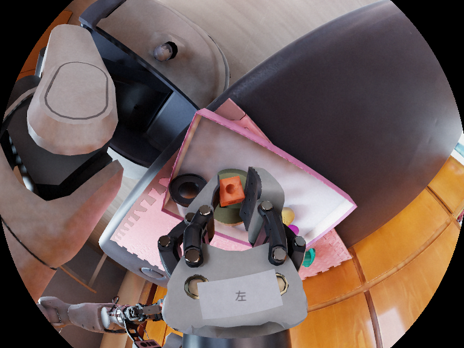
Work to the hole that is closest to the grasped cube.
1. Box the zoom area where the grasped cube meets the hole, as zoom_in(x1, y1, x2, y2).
zoom_in(180, 160, 280, 260)
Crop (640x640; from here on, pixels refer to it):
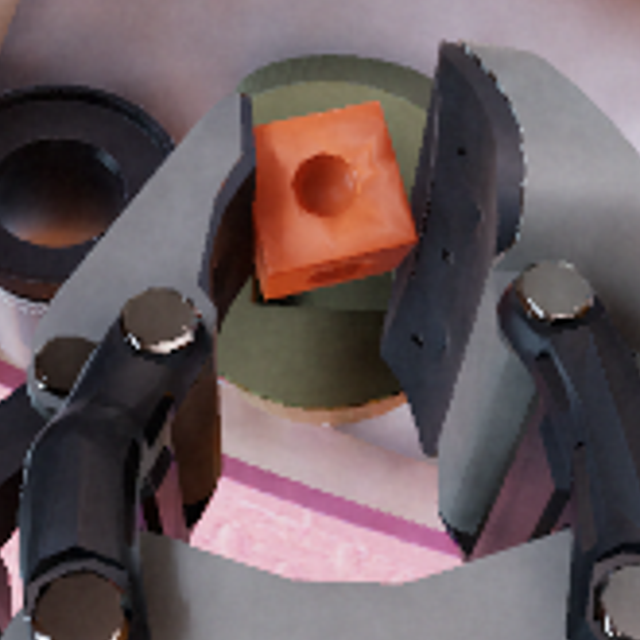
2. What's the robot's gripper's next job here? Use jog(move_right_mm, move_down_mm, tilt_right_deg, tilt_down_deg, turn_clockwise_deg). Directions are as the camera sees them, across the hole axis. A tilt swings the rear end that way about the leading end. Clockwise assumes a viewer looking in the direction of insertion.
jog(1.5, -2.2, -6, -2, 17)
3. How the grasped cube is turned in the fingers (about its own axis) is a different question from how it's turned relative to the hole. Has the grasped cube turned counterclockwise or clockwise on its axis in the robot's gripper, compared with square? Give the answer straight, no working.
counterclockwise
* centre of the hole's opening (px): (325, 237)
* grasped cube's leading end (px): (314, 220)
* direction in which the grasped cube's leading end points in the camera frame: [-0.10, 0.35, 0.93]
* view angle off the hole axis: 14 degrees
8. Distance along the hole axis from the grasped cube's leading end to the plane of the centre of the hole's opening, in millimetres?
Hard to tell when looking along the axis: about 7 to 25 mm. A side view would help.
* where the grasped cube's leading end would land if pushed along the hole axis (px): (316, 250)
